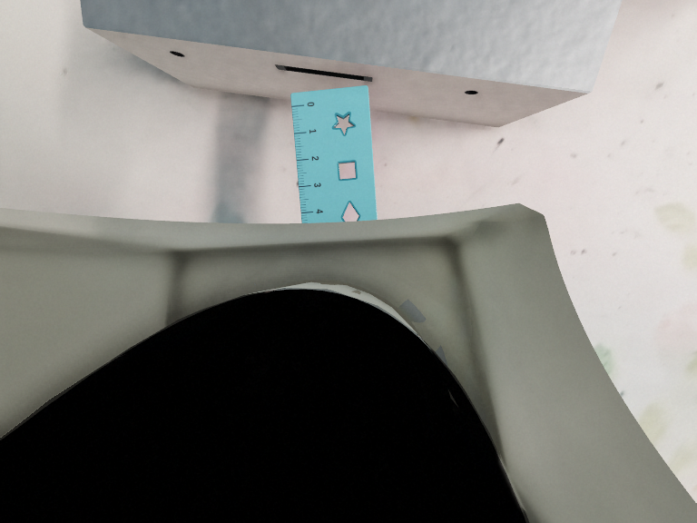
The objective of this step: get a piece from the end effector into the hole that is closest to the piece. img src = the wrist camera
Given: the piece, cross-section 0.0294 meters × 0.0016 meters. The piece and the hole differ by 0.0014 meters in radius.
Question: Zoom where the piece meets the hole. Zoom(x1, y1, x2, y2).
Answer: zoom(160, 0, 420, 260)
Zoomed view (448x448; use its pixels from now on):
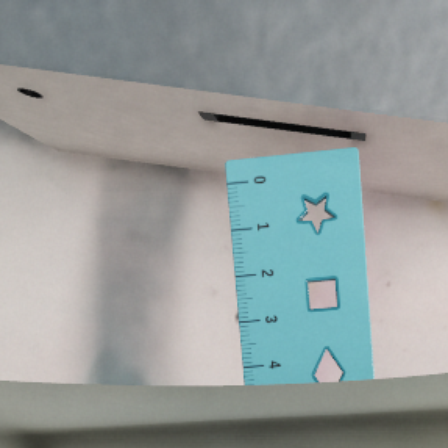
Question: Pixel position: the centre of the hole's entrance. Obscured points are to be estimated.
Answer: [283, 126]
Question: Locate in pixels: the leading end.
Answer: [291, 155]
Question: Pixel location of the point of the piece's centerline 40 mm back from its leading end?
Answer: [305, 339]
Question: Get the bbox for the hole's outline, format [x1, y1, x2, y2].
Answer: [212, 113, 351, 138]
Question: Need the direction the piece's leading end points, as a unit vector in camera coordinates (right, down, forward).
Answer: [-0.08, -1.00, -0.06]
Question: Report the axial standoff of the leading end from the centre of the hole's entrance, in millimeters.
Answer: 8.4 mm
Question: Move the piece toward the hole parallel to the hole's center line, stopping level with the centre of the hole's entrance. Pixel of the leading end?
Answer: [295, 111]
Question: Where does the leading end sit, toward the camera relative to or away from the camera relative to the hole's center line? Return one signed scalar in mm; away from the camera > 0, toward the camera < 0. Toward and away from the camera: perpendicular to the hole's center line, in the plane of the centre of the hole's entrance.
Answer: -10.7
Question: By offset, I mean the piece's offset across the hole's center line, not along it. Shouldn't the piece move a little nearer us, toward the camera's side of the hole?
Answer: No
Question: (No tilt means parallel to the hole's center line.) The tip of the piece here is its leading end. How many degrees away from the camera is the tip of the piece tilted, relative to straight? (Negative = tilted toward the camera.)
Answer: 14°
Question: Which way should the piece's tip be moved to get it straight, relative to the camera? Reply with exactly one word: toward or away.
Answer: toward
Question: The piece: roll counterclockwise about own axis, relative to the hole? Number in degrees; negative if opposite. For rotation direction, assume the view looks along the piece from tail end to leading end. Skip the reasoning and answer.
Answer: 0
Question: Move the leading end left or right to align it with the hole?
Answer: Left
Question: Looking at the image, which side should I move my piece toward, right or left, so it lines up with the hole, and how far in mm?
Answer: Left, 2.4 mm
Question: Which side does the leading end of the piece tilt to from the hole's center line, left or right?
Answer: Left
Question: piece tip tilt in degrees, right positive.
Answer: -10
